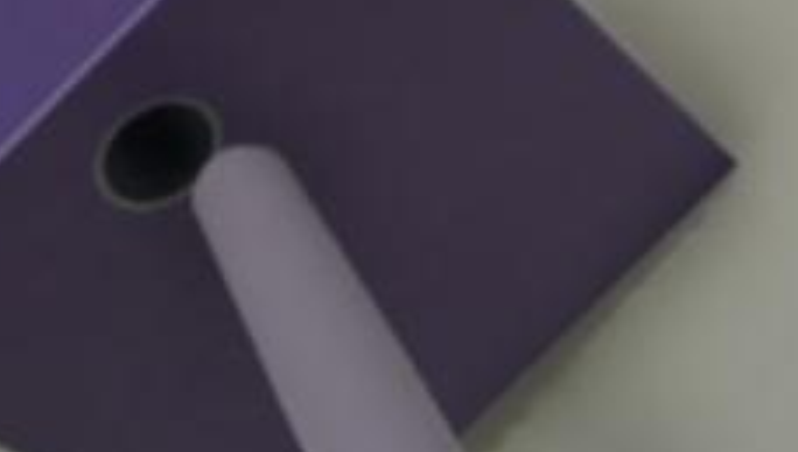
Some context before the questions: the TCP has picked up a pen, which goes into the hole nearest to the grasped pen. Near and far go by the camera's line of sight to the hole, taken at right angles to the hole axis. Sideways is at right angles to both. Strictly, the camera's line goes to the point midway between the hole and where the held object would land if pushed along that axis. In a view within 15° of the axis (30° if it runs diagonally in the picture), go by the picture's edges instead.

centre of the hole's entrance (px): [159, 153]
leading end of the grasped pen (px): [236, 179]
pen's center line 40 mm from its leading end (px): [369, 427]
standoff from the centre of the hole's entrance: 7.6 mm
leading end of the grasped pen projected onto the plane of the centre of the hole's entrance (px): [204, 135]
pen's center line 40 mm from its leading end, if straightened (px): [431, 443]
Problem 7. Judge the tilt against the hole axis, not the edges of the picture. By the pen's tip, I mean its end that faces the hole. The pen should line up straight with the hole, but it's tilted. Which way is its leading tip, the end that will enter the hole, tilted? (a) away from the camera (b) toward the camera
a
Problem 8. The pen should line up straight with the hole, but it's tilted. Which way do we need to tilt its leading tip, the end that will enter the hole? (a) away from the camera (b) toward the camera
b
